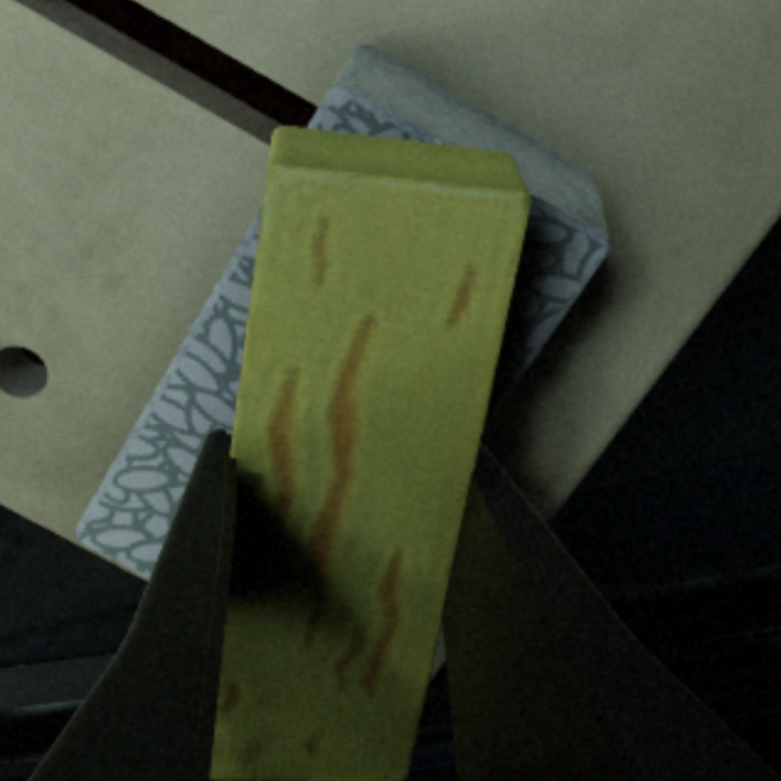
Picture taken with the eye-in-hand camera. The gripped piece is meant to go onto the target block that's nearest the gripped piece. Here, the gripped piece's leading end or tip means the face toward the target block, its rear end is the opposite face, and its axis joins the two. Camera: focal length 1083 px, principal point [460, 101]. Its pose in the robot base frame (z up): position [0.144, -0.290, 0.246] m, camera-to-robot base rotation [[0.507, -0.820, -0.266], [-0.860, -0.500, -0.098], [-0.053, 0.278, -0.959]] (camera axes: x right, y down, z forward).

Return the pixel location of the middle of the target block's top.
[325, 405]
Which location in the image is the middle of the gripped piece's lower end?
[344, 447]
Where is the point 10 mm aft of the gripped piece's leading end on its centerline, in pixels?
[346, 508]
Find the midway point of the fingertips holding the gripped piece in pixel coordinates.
[332, 454]
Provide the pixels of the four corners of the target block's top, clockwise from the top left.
[334, 91], [609, 248], [316, 670], [72, 544]
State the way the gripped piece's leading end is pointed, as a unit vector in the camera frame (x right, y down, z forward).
[-0.12, -0.33, 0.94]
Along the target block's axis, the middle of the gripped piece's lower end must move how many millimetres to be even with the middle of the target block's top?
6.8 mm
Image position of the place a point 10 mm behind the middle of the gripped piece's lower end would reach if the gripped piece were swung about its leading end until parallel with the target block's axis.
[329, 503]
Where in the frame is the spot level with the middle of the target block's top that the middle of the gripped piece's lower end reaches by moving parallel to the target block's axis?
[353, 413]
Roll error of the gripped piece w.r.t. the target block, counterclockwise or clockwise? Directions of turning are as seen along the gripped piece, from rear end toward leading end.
counterclockwise
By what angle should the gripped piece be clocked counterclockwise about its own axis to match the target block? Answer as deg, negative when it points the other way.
-20
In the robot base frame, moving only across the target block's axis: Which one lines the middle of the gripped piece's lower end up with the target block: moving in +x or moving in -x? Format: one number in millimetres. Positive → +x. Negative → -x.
-0.8
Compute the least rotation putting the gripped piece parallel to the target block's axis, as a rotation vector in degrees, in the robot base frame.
[-10, -2, 0]
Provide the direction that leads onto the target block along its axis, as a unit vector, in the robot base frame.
[0.00, 0.00, -1.00]
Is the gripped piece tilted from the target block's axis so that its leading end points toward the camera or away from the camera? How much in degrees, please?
toward, 1°
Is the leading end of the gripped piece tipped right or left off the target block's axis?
left
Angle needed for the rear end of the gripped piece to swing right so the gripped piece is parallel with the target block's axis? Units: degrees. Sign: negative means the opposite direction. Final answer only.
-10
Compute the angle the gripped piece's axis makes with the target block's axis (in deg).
10°
